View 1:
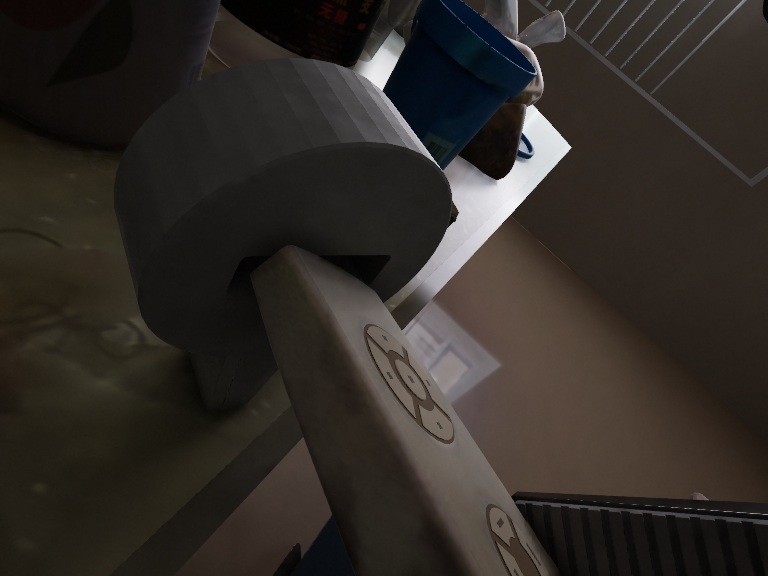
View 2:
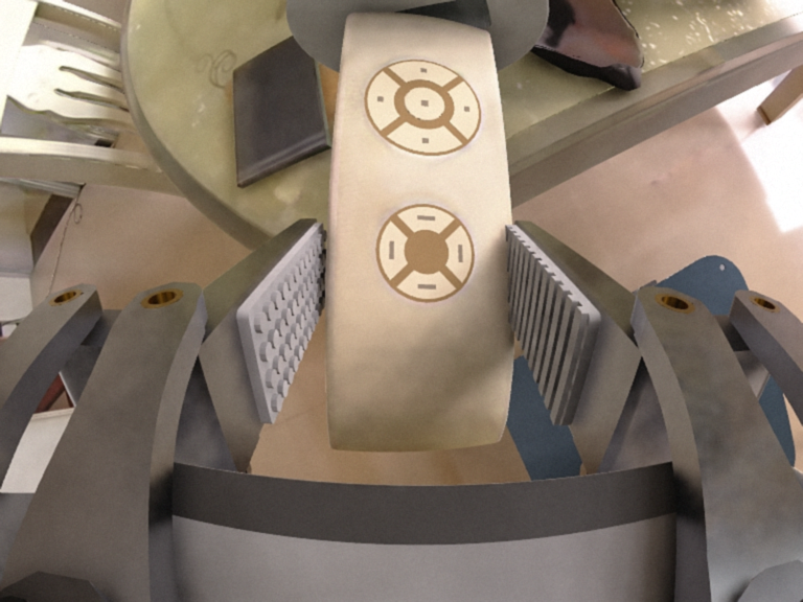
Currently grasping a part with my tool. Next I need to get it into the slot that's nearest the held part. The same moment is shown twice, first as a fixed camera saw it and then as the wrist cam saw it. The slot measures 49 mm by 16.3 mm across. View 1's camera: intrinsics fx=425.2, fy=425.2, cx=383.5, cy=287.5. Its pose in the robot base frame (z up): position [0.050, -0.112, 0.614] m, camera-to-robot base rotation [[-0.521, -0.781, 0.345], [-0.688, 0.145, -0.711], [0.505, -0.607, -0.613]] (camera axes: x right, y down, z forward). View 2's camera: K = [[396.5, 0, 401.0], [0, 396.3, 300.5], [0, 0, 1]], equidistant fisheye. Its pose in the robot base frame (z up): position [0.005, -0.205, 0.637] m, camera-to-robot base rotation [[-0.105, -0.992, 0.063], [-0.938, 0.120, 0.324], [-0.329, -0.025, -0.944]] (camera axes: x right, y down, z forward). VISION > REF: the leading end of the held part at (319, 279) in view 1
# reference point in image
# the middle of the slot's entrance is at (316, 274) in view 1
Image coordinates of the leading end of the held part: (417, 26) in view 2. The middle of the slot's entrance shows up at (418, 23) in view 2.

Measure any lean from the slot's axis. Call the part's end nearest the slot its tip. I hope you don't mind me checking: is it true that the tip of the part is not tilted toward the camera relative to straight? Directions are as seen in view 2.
Yes
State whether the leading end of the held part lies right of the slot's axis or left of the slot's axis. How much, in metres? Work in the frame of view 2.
Left, 0.0001 m
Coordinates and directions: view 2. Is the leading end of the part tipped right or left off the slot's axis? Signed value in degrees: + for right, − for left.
0.9
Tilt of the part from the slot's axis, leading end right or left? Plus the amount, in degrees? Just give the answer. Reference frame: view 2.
Right, 0.9 deg
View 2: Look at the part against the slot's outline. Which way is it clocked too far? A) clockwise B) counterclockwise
A
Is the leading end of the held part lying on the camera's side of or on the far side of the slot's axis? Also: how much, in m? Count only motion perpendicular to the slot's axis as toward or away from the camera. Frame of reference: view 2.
Camera's side, 0.0003 m
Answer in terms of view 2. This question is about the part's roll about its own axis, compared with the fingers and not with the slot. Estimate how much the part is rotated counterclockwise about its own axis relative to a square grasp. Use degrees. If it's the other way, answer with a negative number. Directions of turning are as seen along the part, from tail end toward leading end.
-10.4
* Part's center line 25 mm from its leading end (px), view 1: (358, 353)
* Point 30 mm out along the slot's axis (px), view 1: (360, 365)
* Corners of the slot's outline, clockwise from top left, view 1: (242, 256), (393, 254), (368, 286), (223, 297)
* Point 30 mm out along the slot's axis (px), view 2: (420, 92)
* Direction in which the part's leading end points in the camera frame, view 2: [0.01, -1.00, 0.06]
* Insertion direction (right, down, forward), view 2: [0.00, -1.00, 0.03]
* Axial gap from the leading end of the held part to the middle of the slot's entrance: 0.0021 m
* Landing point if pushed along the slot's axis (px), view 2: (417, 22)
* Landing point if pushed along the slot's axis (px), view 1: (316, 273)
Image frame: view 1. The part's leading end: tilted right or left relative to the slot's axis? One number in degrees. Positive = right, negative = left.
-1.3
